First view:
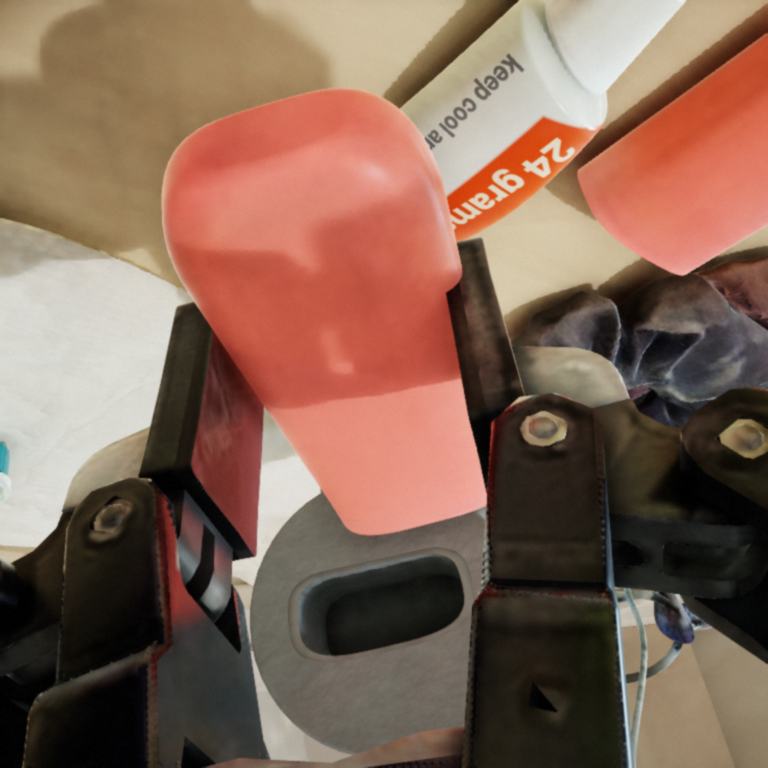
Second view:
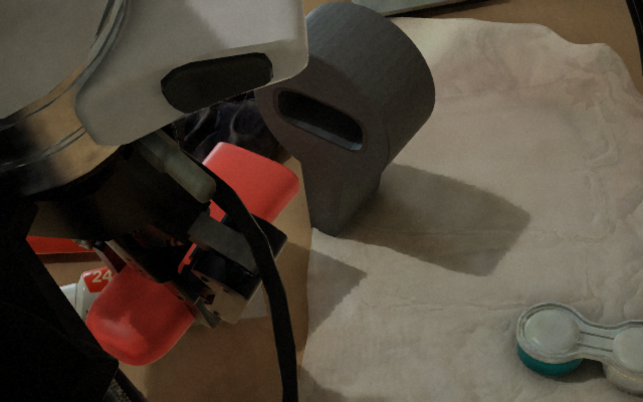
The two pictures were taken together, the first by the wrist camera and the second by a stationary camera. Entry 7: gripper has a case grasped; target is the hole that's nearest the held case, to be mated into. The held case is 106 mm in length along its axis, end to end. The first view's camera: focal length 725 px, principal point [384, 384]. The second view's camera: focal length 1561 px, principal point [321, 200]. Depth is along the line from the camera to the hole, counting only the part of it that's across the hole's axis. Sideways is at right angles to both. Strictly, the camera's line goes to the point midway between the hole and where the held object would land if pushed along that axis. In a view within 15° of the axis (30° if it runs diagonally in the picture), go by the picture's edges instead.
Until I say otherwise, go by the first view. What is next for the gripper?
Tilt the case's tail end 2.5° to the right and 5.0° toward the bottom of the picture, pivoting on its leading end. Move the case 14.3 mm to the left and 23.9 mm toward the bottom of the picture. Then push it straight in.
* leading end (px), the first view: [424, 486]
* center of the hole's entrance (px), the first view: [379, 604]
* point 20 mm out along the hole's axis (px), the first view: [364, 591]
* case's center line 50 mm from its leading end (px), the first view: [376, 381]
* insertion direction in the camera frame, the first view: [0.17, 0.42, 0.89]
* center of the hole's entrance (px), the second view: [319, 119]
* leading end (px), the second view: [258, 166]
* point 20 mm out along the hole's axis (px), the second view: [292, 147]
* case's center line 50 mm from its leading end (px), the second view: [191, 248]
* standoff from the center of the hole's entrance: 20.4 mm
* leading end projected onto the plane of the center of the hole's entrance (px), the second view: [285, 137]
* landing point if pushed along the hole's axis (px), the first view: [433, 509]
